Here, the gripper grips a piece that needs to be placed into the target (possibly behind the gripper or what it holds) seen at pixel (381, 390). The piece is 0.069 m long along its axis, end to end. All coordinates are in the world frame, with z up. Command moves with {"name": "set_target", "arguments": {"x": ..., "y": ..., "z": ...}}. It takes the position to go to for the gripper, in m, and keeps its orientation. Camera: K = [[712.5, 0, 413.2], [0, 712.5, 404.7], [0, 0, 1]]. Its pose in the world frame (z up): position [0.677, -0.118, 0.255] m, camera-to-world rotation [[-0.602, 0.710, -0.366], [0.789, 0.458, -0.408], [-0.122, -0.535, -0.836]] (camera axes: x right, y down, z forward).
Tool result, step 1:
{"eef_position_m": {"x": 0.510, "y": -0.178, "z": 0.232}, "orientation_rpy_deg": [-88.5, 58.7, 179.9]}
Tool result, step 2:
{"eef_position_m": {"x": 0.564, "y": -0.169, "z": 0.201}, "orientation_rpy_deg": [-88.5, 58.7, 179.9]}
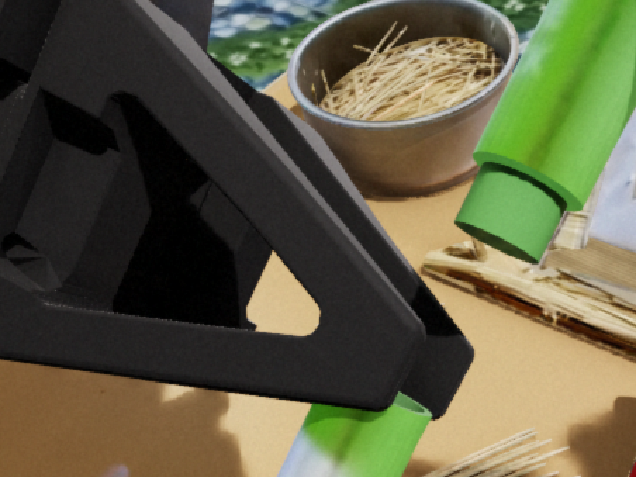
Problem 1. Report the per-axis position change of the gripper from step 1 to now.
{"x": 0.054, "y": 0.009, "z": -0.031}

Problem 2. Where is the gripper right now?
{"x": 0.564, "y": -0.169, "z": 0.201}

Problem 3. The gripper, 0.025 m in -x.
{"name": "set_target", "arguments": {"x": 0.539, "y": -0.169, "z": 0.201}}
